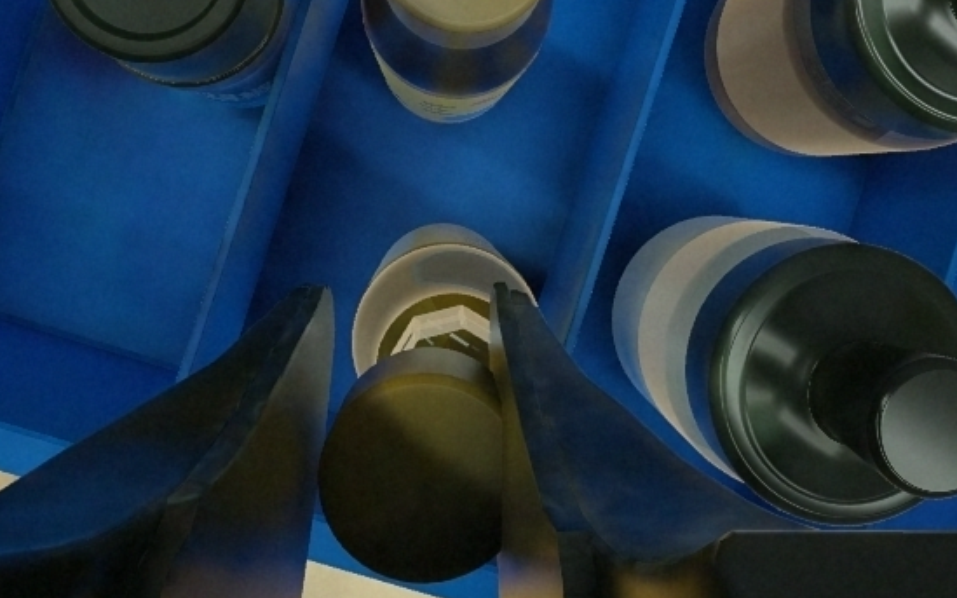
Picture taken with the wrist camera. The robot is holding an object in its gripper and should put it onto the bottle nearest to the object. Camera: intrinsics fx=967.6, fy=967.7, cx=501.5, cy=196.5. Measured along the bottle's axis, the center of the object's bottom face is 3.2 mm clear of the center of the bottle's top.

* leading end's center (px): (428, 439)
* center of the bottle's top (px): (454, 389)
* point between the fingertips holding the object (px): (428, 279)
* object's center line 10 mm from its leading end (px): (426, 460)
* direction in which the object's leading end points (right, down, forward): [-0.05, -0.03, 1.00]
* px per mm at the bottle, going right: 6.7
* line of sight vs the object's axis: 16°
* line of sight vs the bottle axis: 12°
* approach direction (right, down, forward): [-0.08, -0.02, 1.00]
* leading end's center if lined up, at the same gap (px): (455, 394)
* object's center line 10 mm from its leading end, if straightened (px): (428, 459)
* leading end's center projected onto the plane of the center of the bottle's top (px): (428, 433)
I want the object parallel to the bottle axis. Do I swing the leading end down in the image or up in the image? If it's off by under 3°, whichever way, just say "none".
none
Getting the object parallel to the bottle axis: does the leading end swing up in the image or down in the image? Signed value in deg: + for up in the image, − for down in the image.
-1
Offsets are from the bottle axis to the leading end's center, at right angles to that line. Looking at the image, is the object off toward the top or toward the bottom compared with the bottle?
It's off toward the bottom of the image.
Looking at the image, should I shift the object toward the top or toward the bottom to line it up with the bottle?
Shift it toward the top of the image.
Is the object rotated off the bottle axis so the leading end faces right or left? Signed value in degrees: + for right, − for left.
1
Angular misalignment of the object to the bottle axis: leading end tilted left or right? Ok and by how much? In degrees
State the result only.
1° right
